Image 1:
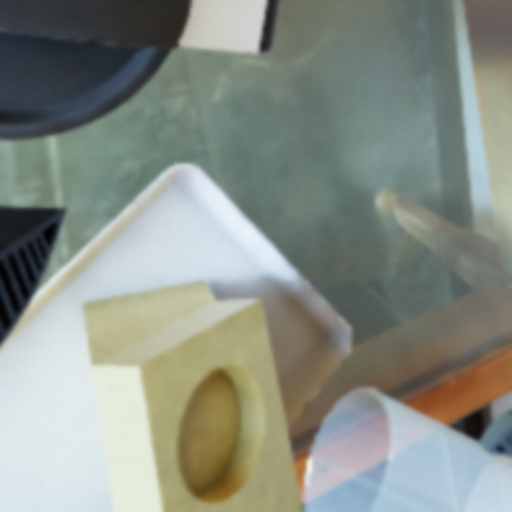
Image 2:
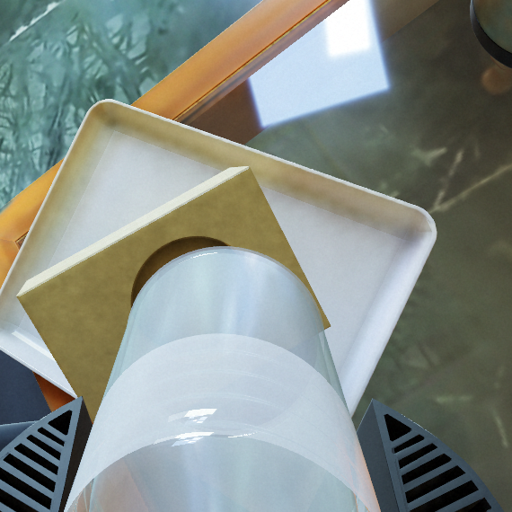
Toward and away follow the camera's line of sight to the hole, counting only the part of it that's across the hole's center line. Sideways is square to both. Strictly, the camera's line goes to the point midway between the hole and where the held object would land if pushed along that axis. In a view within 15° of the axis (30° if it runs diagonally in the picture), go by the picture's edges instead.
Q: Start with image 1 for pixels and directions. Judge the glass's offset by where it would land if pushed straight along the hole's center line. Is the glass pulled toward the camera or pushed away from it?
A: pulled

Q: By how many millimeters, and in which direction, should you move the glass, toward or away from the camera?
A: 7 mm away from the camera

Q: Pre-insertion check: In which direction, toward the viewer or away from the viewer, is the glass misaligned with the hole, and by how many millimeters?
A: Toward the viewer, 7 mm

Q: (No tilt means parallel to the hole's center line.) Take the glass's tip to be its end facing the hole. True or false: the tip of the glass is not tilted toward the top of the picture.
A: False

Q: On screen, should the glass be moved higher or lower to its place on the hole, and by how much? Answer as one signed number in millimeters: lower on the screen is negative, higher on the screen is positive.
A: +9 mm
